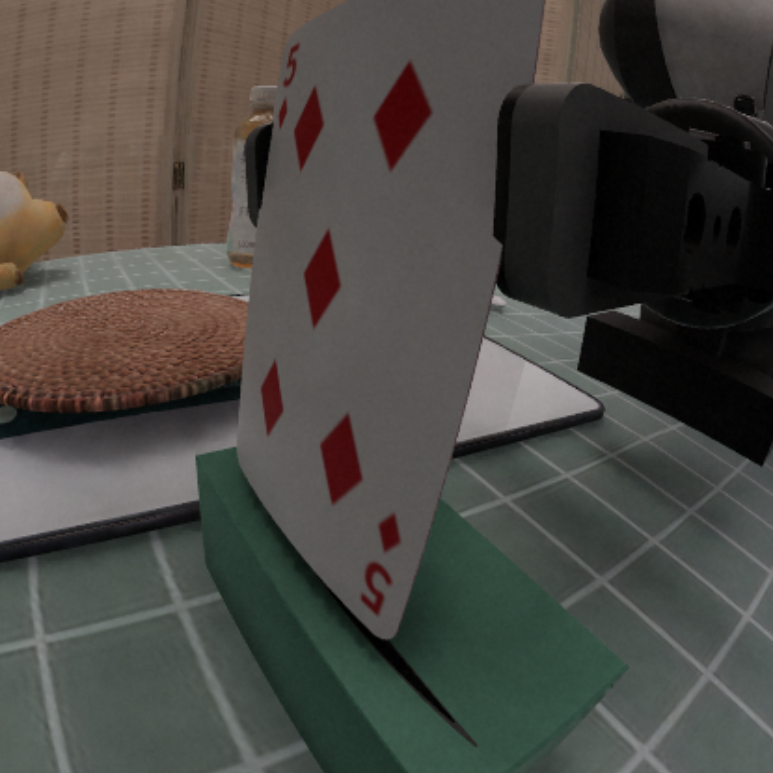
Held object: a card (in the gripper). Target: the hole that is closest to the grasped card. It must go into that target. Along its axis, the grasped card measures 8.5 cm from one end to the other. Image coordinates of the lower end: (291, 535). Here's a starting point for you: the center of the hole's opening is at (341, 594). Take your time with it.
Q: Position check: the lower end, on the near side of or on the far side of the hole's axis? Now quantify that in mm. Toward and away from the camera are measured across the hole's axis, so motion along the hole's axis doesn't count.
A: Far side, 8 mm
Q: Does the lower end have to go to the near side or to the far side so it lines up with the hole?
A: Near side
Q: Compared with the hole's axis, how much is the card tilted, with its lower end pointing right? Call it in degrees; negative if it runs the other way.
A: -3
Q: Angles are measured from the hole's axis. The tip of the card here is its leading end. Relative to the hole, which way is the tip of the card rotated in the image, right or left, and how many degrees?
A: Left, 3 degrees
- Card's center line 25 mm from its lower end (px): (309, 399)
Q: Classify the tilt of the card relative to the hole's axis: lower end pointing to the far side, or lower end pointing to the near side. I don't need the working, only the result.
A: Near side
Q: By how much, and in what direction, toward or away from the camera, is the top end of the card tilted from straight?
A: 6° away from the camera
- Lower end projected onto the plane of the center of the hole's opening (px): (290, 555)
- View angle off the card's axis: 53 degrees
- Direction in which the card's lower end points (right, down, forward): [-0.15, 0.89, 0.44]
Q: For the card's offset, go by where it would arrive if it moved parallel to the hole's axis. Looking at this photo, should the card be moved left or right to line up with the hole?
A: It should be moved right.
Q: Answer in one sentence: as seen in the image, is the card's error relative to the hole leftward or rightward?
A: Its error is leftward.
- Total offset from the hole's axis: 12 mm
